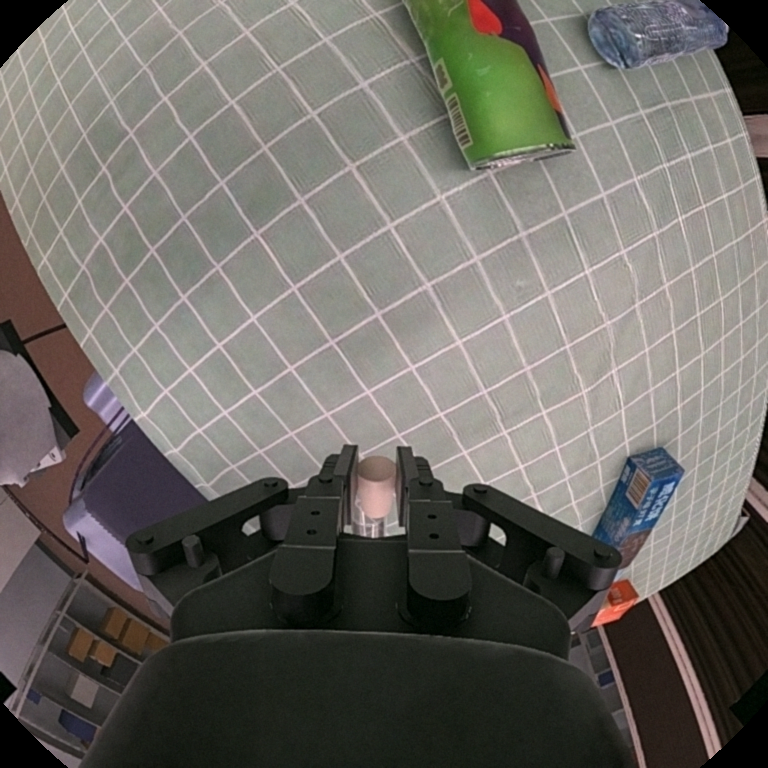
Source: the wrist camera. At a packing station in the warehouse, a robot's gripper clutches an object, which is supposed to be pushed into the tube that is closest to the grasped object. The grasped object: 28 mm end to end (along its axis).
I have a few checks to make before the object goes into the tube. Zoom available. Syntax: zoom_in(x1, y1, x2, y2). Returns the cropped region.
zoom_in(330, 440, 430, 540)
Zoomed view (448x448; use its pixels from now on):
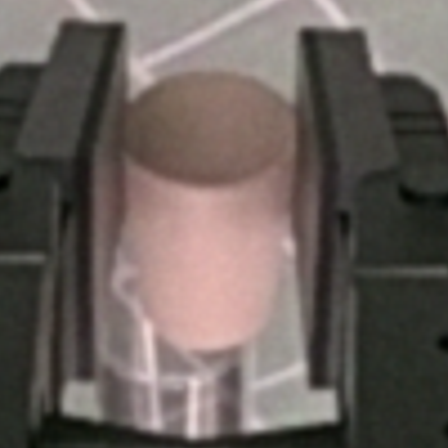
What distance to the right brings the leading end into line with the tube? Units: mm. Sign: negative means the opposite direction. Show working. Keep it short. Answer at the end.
Leading end at [206, 302], tube at [170, 316]
Gap along the axis ≈ 0.7 mm
Pushed straight in, it lands at [206, 306]
Its miss has a component of 36.8 px to the right
Scale that way ≈ 8.73 px/mm
Offset = 36.8 / 8.73 = 4.2 mm
Final answer: -4.2
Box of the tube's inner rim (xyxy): [95, 263, 245, 373]
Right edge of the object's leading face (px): [274, 301]
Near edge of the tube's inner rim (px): [170, 374]
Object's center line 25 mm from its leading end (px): [209, 144]
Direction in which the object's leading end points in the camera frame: [-0.03, 0.88, 0.47]
